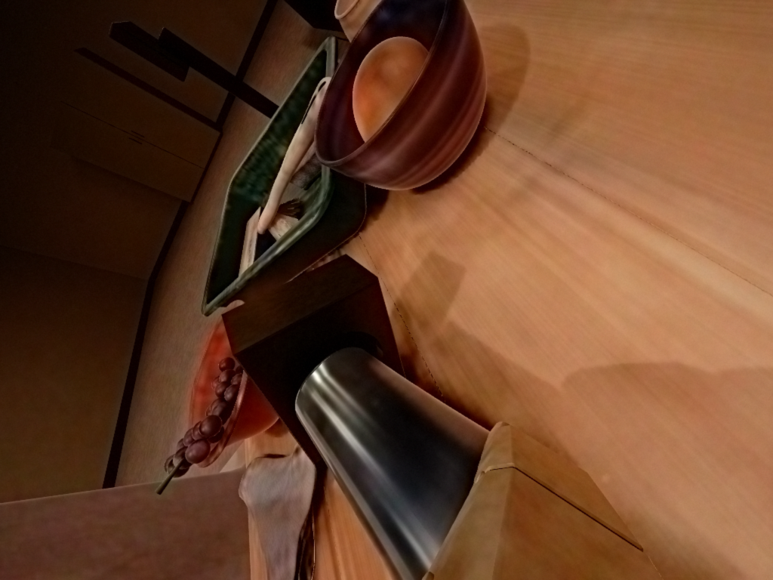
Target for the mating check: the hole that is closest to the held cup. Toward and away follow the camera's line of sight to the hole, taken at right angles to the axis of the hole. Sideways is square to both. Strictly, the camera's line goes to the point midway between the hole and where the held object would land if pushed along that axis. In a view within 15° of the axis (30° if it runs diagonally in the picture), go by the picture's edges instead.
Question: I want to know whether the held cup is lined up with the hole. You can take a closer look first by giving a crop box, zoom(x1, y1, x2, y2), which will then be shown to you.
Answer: zoom(150, 220, 510, 580)
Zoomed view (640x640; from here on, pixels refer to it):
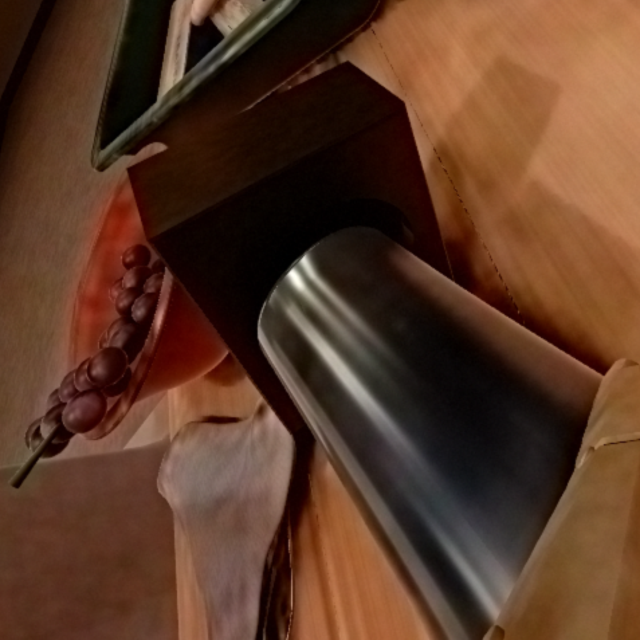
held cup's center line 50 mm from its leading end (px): [440, 410]
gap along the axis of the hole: 7.1 mm
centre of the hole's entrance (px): [344, 270]
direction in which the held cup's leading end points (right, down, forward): [-0.69, -0.47, 0.55]
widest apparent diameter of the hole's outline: 170 px
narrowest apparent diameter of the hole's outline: 114 px
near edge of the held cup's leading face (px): [300, 250]
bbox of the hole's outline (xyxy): [263, 199, 413, 337]
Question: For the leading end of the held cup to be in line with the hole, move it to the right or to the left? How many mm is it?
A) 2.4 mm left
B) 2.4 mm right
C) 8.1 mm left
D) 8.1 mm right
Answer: D
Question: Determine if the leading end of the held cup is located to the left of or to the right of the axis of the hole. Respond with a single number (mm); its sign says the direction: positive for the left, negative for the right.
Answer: +8.1
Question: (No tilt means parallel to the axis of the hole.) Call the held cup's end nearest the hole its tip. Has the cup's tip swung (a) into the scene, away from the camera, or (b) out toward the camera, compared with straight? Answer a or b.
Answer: b
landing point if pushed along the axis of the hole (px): [314, 274]
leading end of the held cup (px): [323, 287]
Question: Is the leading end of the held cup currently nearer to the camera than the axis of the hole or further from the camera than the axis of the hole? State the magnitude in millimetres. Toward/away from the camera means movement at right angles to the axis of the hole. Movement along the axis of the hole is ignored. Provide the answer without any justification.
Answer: nearer, 6.4 mm
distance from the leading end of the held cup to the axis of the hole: 10.4 mm
